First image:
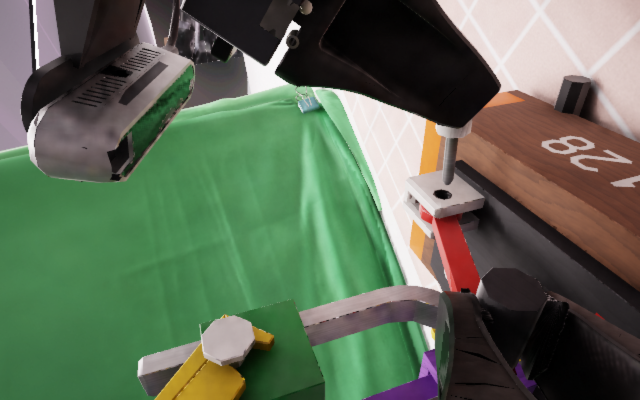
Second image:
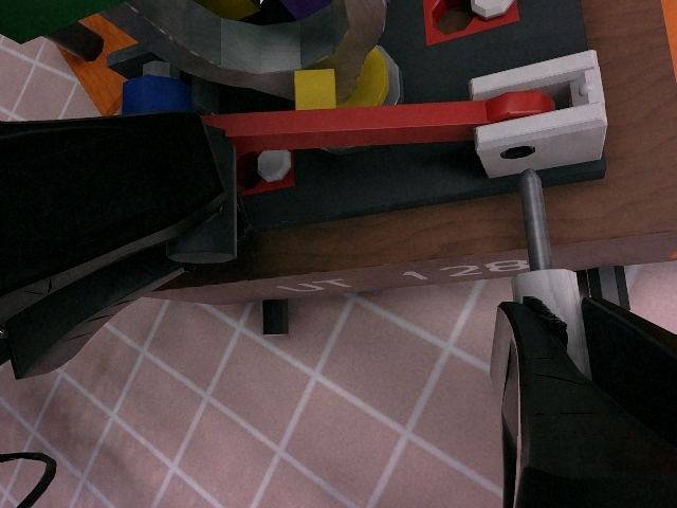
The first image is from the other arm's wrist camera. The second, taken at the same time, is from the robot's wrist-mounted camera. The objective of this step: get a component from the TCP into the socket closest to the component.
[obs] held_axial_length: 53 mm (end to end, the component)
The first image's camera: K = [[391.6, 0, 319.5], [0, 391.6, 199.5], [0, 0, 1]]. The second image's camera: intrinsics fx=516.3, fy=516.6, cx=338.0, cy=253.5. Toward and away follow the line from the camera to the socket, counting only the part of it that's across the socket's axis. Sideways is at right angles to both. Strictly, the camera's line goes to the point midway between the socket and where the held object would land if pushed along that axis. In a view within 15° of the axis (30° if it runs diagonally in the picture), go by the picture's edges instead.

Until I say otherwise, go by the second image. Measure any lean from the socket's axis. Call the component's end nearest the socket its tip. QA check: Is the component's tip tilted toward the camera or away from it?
The tip is tilted 4° away from the camera.
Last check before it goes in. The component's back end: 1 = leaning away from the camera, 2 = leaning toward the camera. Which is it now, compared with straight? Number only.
2
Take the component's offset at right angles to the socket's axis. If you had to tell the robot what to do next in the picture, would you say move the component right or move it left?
I'd say move it left.
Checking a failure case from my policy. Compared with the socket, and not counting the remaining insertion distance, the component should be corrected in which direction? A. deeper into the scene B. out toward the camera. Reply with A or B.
B
